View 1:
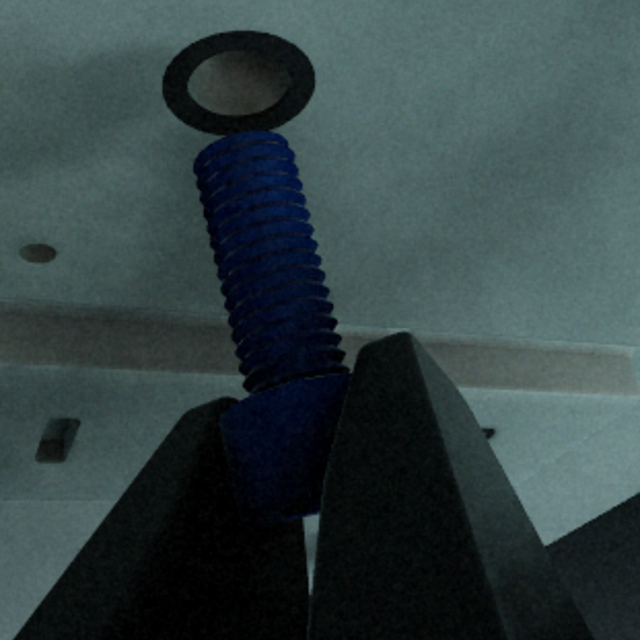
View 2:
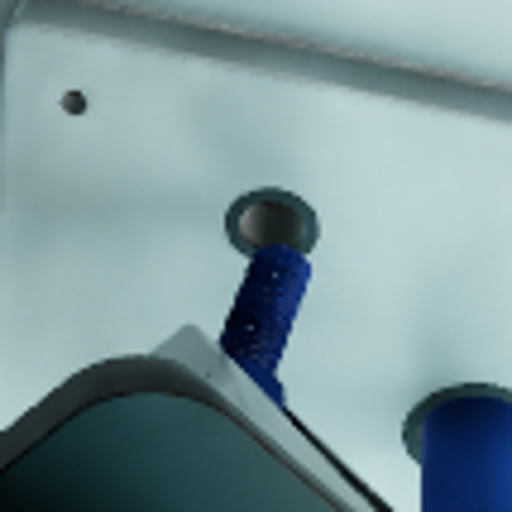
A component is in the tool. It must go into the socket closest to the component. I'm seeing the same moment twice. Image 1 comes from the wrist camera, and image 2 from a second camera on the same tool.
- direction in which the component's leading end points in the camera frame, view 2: [0.26, -0.65, 0.72]
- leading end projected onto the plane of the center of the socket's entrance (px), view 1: [232, 68]
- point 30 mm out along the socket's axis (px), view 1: [275, 404]
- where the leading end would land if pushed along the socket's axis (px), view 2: [288, 223]

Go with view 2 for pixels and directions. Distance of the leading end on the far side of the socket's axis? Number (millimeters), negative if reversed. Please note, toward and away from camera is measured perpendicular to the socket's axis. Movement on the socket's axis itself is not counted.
-1.1
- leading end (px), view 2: [281, 265]
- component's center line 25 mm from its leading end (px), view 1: [315, 458]
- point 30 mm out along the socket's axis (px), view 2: [245, 378]
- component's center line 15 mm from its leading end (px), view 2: [248, 352]
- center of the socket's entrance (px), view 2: [272, 227]
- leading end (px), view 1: [242, 156]
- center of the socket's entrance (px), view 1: [239, 87]

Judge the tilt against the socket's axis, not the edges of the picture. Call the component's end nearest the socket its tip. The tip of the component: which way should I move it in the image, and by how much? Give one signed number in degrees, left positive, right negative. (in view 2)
9°

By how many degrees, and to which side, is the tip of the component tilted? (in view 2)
9° to the right

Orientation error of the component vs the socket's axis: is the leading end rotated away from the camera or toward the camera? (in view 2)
toward

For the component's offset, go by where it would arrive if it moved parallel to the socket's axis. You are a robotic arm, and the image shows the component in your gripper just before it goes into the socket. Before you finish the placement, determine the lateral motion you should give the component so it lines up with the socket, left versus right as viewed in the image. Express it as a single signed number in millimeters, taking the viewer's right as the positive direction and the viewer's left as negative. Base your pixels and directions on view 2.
-2.1 mm

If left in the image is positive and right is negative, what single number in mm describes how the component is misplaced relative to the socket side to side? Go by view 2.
-2.1 mm
